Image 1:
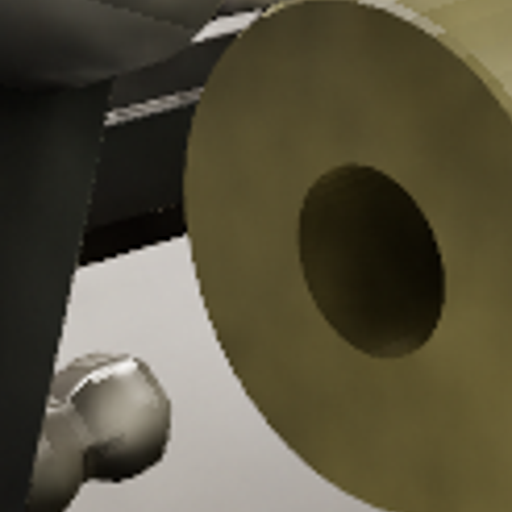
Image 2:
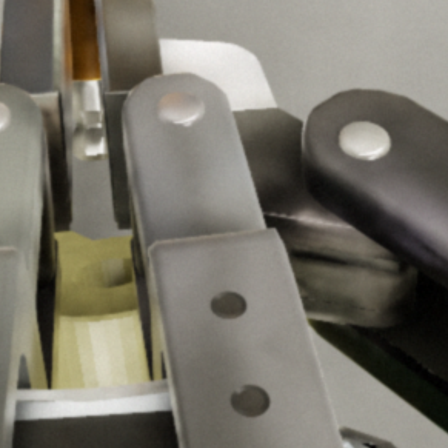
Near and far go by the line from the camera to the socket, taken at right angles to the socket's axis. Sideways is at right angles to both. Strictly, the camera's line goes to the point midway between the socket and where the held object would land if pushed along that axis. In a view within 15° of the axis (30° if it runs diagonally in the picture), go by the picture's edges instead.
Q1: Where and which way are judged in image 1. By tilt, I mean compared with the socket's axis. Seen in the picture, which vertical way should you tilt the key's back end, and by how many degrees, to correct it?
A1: Up, 4.3°
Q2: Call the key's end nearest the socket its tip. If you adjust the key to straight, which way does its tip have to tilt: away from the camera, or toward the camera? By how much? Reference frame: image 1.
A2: Away from the camera, 5.8 degrees
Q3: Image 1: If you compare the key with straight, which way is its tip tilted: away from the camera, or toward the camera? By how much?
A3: Toward the camera, 5.8 degrees
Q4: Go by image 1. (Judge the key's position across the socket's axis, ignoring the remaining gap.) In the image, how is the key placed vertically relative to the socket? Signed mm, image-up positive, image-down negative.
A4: -1.9 mm
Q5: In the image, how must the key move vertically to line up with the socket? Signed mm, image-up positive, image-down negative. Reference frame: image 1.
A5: +1.9 mm
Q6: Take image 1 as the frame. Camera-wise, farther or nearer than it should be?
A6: Farther
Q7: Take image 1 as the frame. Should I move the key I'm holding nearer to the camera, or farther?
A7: I should move it nearer.
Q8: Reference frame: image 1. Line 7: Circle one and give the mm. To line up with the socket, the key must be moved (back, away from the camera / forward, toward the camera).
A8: Forward, toward the camera, 0.9 mm
